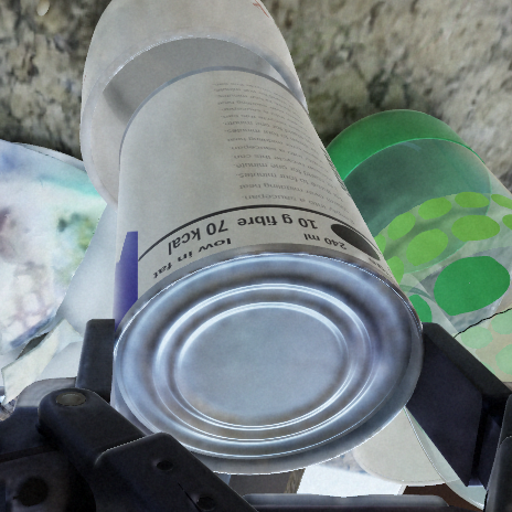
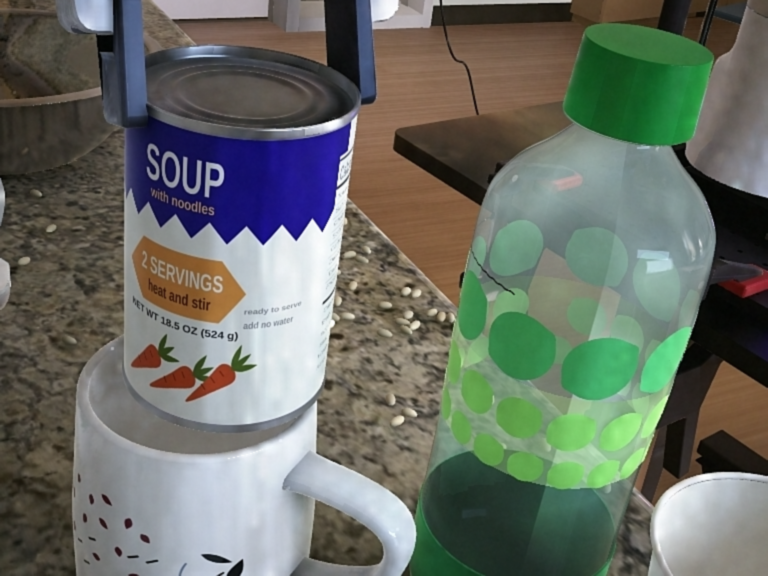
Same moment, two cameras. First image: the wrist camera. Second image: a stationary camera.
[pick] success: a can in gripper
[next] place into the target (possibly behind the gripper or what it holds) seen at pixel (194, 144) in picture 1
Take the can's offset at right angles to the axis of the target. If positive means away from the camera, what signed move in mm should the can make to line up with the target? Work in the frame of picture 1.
-6.0 mm
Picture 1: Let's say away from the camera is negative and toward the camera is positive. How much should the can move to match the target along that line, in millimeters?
+6.0 mm
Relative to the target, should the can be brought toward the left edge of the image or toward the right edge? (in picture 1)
It should be brought toward the left edge.
